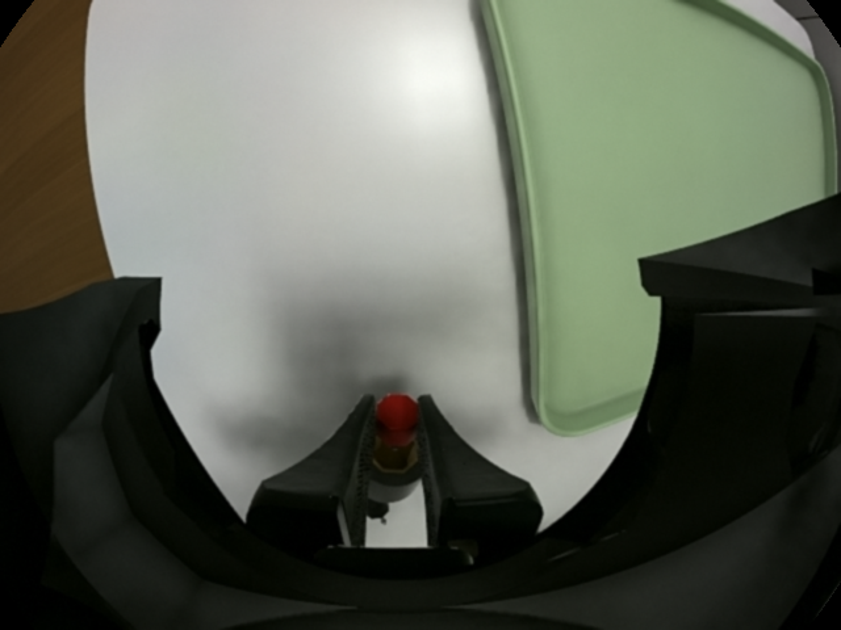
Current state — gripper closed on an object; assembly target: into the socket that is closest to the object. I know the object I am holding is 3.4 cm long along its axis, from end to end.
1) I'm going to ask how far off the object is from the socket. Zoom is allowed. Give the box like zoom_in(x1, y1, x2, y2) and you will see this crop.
zoom_in(310, 390, 450, 530)
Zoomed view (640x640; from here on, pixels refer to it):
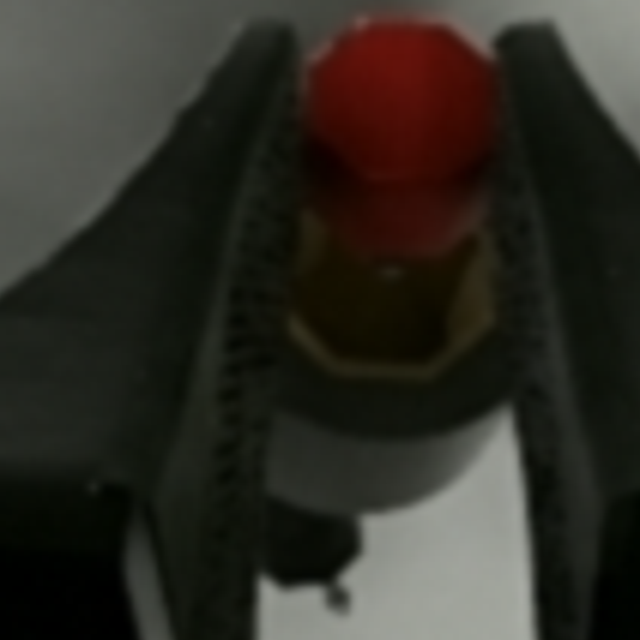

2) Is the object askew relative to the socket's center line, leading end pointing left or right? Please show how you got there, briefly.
Leading end at (389, 268)
30 mm back along its center line: (404, 121)
If it were straight, that would be at (439, 126)
The difference has a component of 34.8 px left
At about 11.72 px/mm, that's 34.8 / 11.72 = 3.0 mm
Its tail end leans asin(3.0 / 30) = 6° that way, so its leading end points right
=> right

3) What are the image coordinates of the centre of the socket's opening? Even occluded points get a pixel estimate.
(381, 271)

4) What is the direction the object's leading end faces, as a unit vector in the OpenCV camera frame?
[-0.10, 0.74, 0.67]

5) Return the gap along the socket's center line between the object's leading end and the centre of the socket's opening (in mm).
2.4 mm

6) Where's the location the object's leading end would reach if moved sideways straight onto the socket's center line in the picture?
(385, 261)

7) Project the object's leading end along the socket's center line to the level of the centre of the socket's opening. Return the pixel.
(385, 278)
